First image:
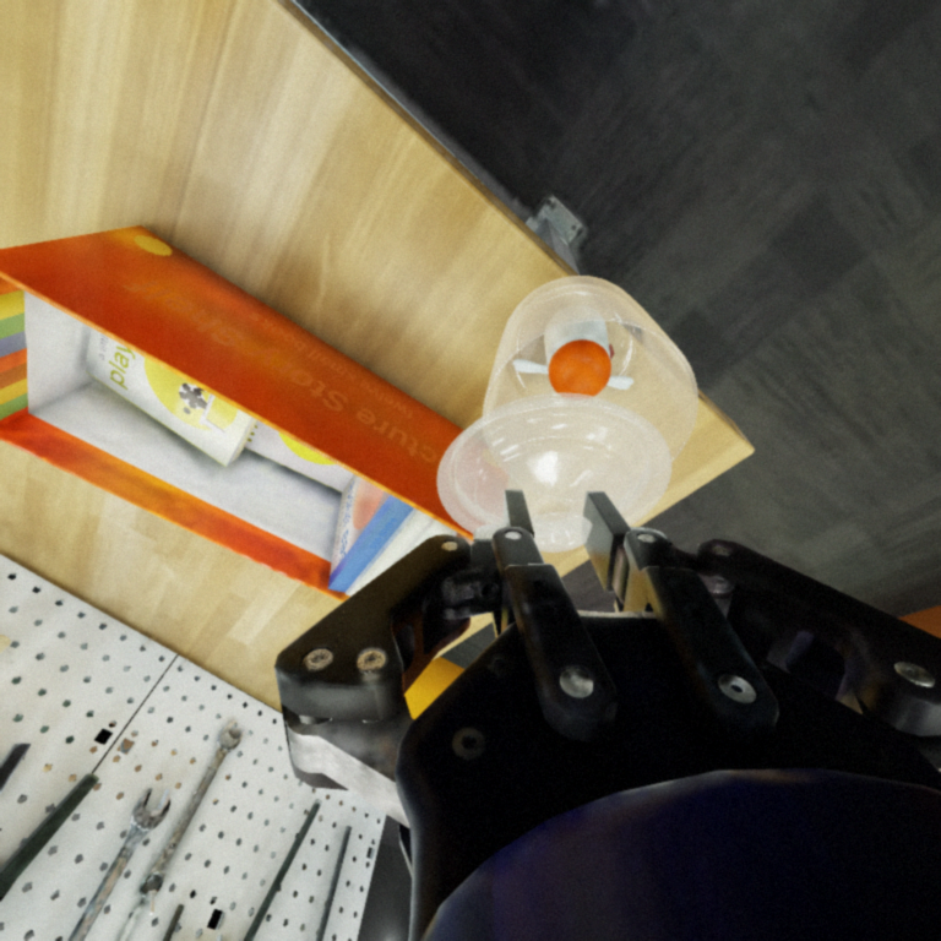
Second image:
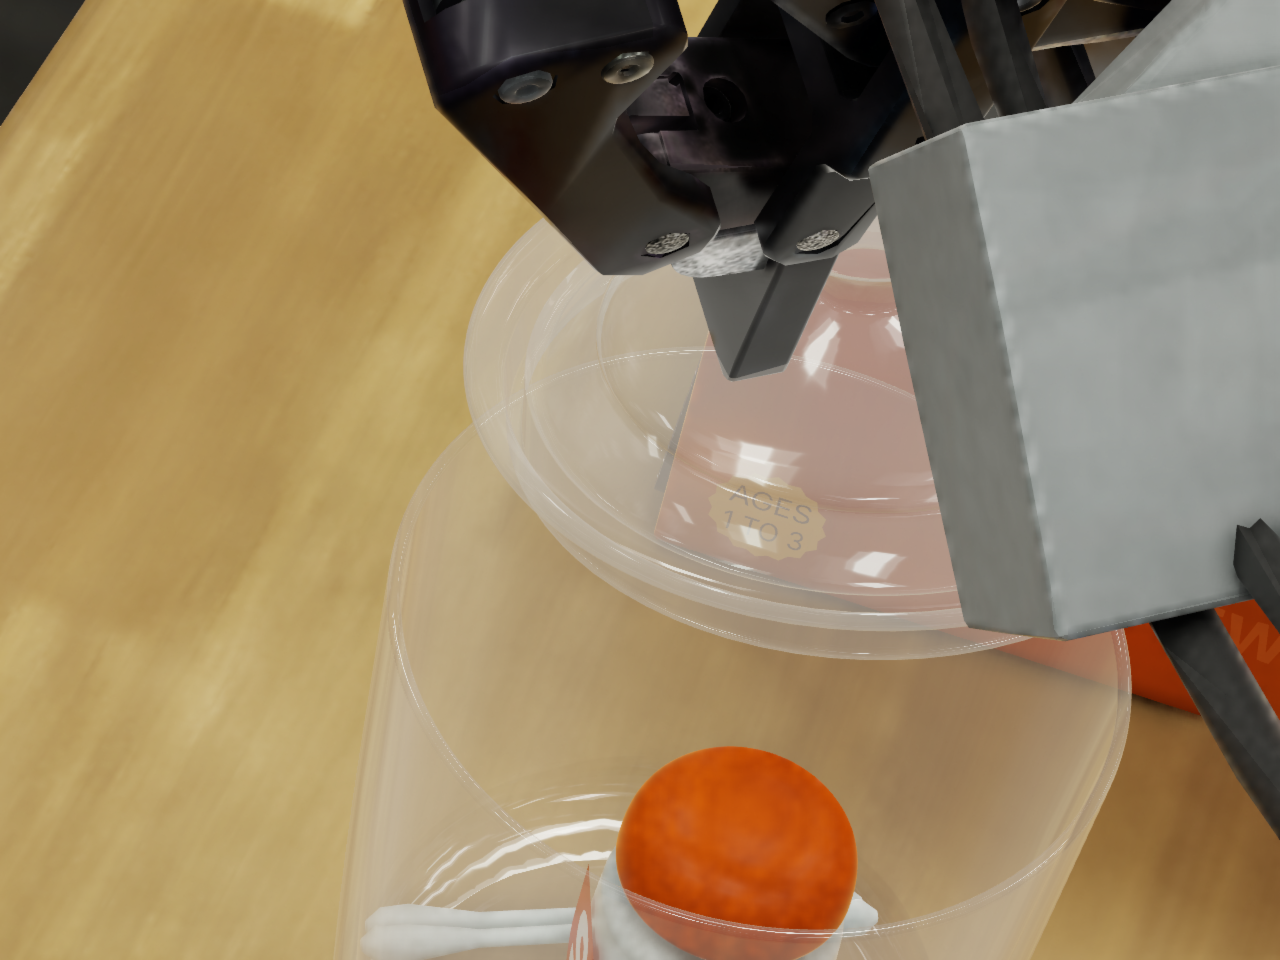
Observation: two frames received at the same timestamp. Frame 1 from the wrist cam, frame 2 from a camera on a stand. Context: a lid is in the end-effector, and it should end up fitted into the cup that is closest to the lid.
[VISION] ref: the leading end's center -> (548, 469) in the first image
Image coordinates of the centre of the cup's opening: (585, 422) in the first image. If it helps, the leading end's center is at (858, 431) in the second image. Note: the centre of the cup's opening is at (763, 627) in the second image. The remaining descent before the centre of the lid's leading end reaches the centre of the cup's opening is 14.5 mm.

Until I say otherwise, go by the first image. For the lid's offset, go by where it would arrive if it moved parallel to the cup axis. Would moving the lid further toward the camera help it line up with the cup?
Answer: Yes

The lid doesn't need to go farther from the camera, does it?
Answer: No, it doesn't.

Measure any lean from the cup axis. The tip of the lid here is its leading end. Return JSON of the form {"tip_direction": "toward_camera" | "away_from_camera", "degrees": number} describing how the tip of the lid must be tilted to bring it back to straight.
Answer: {"tip_direction": "away_from_camera", "degrees": 13}

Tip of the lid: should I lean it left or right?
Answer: Right.
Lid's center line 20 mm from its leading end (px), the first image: (552, 507)
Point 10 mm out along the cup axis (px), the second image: (780, 573)
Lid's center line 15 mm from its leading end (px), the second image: (865, 330)
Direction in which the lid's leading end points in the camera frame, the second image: [-0.02, 0.78, 0.63]
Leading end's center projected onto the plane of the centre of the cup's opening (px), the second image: (834, 509)
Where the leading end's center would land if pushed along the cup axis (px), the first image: (547, 450)

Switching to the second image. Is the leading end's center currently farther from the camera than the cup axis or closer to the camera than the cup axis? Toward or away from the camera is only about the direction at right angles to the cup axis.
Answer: Farther

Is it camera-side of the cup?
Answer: No.
